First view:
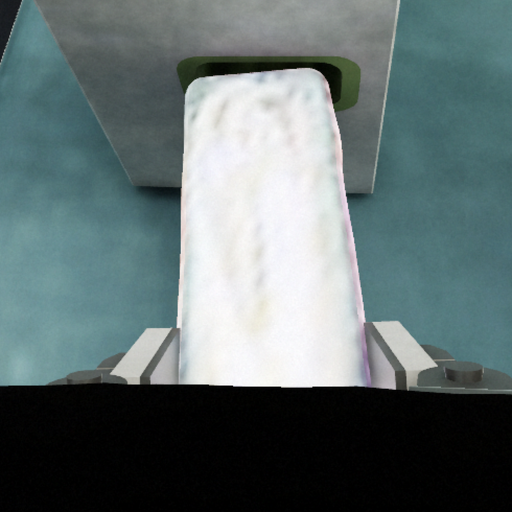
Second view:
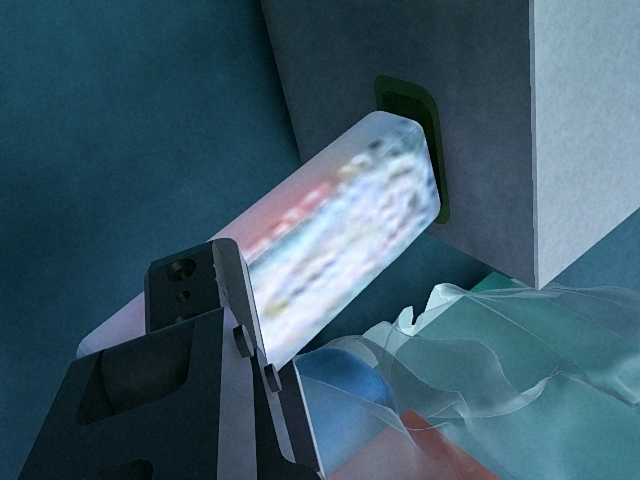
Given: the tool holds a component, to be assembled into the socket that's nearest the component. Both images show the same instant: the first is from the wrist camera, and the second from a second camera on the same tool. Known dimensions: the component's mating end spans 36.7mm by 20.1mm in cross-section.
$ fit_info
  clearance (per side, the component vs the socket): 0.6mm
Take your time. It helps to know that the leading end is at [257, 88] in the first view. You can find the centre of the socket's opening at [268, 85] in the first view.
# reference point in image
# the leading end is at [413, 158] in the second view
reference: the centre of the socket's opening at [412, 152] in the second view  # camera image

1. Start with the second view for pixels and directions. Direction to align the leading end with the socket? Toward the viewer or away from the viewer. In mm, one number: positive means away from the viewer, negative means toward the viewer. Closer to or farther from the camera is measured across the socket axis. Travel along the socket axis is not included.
5.8
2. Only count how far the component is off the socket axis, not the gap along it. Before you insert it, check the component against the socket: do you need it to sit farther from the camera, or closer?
Farther
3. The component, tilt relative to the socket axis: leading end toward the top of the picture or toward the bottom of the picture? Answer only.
up
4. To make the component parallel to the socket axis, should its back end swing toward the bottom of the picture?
no
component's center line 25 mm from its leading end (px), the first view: [262, 173]
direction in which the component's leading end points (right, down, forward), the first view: [-0.01, -0.82, 0.57]
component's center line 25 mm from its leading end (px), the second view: [354, 210]
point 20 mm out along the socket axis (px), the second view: [362, 184]
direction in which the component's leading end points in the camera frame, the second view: [0.70, -0.61, 0.37]
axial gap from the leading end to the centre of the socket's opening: 4.5 mm
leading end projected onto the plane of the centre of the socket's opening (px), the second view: [425, 151]
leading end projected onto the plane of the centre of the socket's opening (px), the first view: [258, 73]
